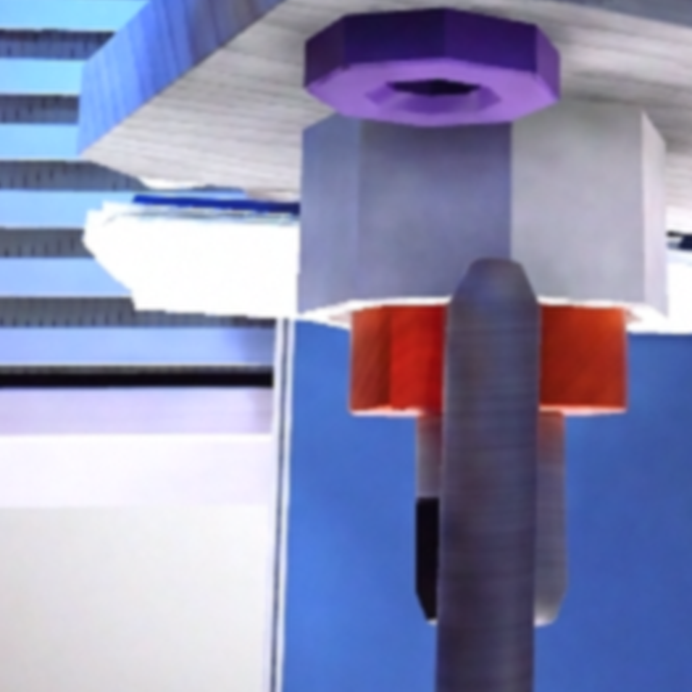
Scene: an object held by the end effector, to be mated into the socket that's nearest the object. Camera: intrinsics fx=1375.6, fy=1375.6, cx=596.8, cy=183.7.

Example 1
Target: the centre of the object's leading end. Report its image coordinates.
(495, 260)
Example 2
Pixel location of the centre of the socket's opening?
(433, 97)
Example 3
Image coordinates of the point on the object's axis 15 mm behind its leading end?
(490, 464)
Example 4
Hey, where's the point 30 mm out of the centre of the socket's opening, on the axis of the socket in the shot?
(427, 500)
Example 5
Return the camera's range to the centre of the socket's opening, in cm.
10.6 cm
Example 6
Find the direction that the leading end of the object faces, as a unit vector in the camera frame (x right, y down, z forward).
[0.01, -0.98, 0.19]
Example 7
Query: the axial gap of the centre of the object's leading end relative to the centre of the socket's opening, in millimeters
12.5
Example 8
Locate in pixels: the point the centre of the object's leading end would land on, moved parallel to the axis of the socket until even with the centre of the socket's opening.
(496, 99)
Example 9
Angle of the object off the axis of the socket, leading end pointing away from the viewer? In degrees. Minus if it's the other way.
0
